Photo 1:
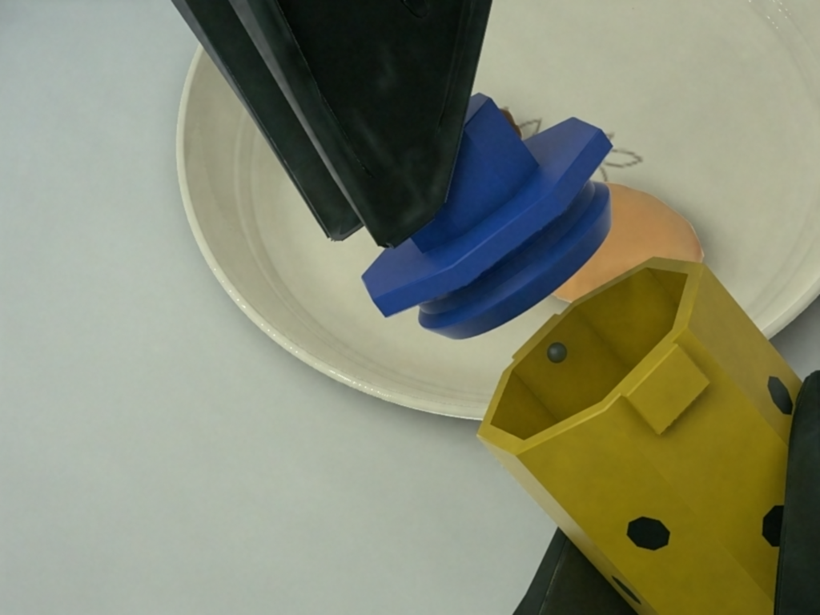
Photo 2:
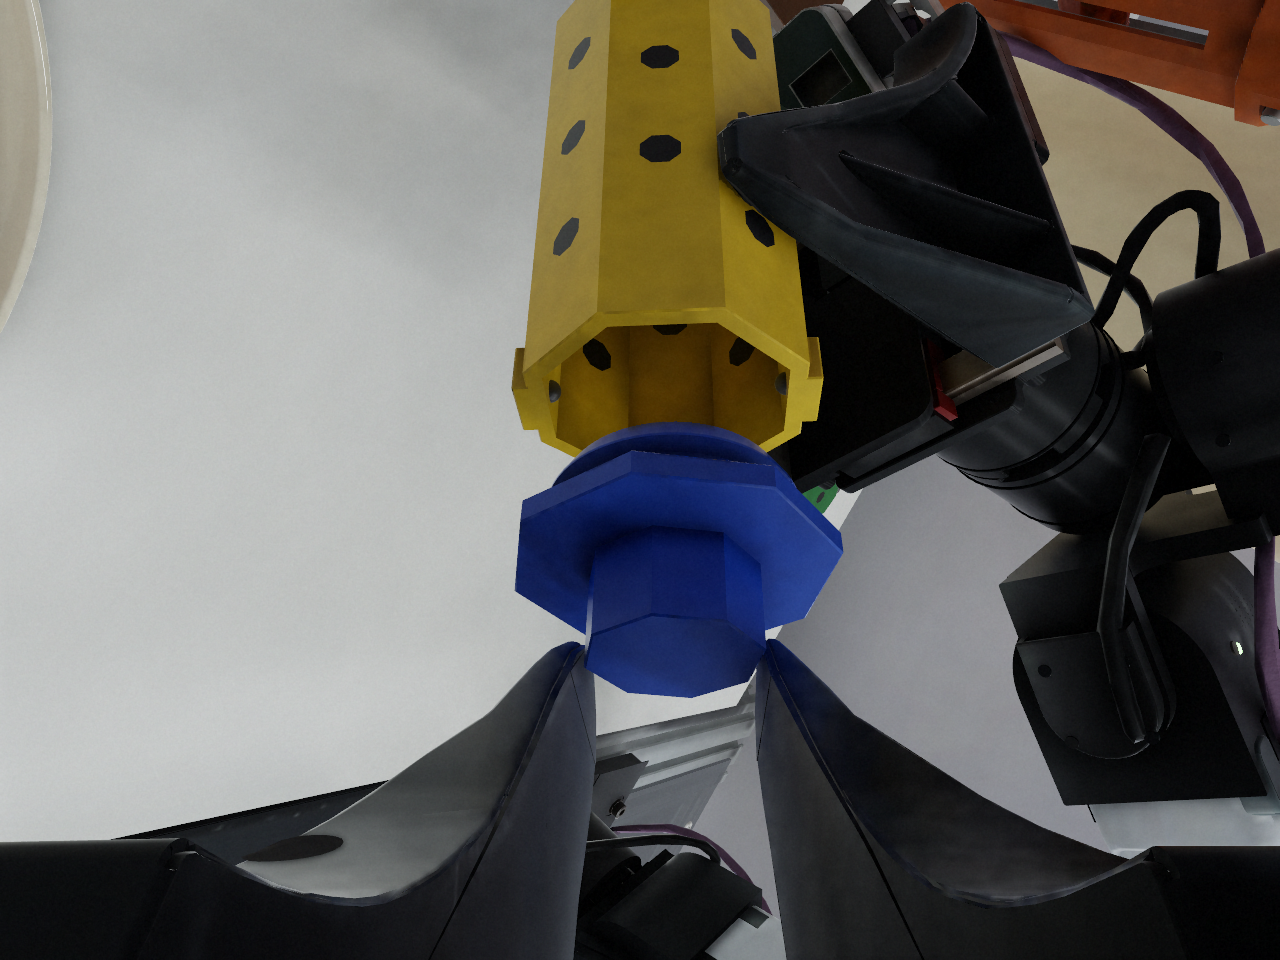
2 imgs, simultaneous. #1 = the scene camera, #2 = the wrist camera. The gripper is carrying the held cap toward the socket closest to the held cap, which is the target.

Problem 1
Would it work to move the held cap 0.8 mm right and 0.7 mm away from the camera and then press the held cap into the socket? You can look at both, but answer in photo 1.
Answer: No. That move goes the wrong way. Swing the held cap's tail end 4° left, pivoting on its leading end. Move the held cap 0.8 mm left and 0.7 mm away from the camera. Then slide it straight in.
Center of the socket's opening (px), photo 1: (586, 350)
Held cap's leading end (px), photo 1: (527, 274)
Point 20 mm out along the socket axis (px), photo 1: (513, 266)
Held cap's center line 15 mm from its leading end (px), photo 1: (475, 204)
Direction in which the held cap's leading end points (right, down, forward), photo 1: [0.59, 0.77, 0.25]
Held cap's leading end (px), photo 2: (672, 492)
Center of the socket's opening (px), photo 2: (666, 406)
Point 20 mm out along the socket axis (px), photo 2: (667, 507)
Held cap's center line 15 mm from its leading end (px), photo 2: (673, 574)
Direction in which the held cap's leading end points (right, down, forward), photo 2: [0.02, -0.79, 0.61]
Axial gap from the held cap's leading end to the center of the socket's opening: 17.6 mm
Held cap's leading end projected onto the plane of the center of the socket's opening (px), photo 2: (671, 403)
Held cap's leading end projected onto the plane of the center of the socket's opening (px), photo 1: (591, 348)
